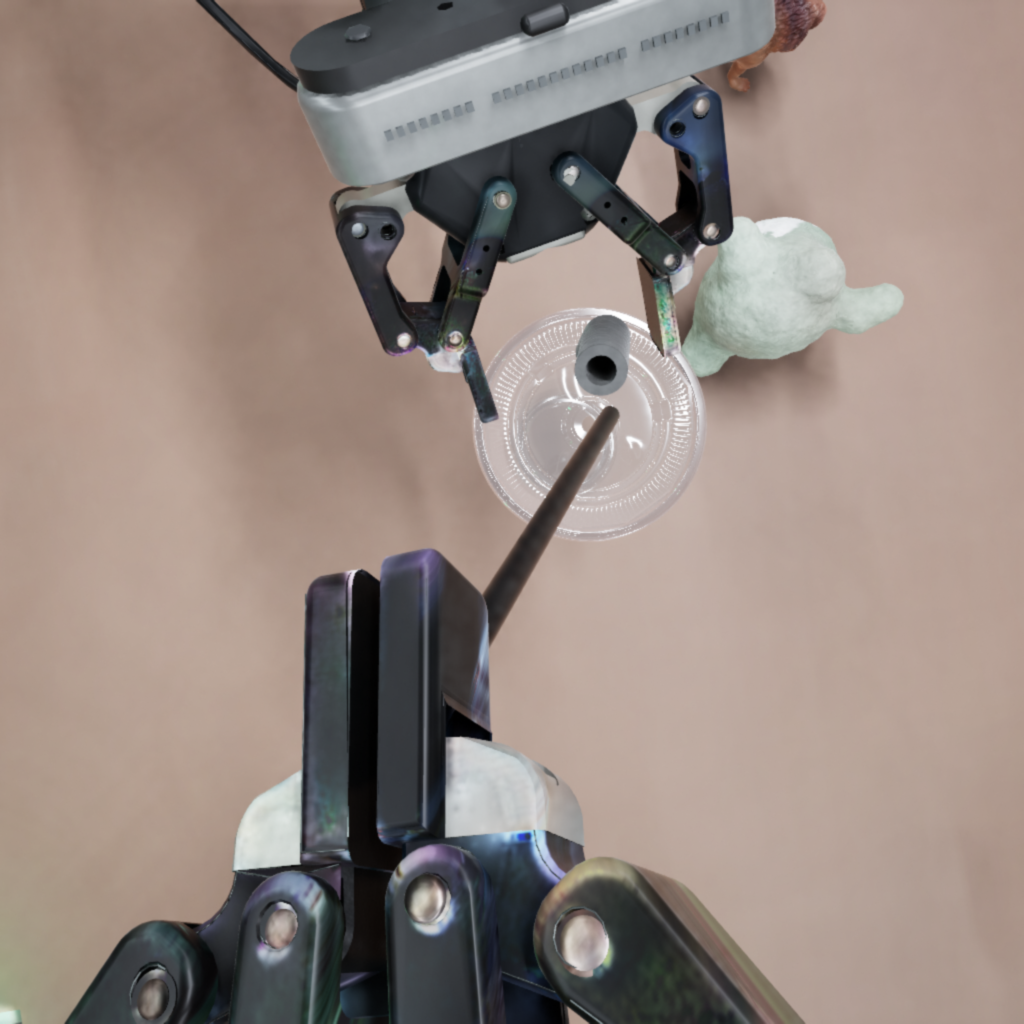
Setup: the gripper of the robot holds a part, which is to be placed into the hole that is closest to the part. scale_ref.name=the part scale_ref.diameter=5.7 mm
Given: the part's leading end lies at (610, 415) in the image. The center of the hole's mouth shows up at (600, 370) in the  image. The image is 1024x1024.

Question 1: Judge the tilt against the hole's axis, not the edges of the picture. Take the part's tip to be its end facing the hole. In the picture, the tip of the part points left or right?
right
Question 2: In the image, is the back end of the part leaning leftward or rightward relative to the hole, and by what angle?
Leftward, 7°
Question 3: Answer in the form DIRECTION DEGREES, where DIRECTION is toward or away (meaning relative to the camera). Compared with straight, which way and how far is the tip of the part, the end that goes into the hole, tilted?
away 4
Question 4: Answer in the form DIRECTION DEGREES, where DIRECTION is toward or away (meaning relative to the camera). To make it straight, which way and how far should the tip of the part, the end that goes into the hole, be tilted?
toward 4
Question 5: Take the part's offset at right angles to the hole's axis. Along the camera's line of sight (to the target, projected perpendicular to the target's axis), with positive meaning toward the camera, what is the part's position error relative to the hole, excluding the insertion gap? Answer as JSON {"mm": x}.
{"mm": 2.1}
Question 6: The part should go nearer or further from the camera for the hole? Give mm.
Further, 2.1 mm.
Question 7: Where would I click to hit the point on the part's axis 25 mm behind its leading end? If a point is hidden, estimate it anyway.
(596, 437)
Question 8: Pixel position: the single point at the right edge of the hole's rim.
(616, 372)
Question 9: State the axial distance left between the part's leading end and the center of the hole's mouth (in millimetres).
51.0
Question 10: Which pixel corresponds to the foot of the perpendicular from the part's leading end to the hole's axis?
(592, 419)
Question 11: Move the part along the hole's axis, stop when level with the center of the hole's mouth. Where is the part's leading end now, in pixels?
(616, 366)
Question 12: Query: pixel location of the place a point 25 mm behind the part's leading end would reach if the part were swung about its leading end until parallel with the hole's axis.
(606, 445)
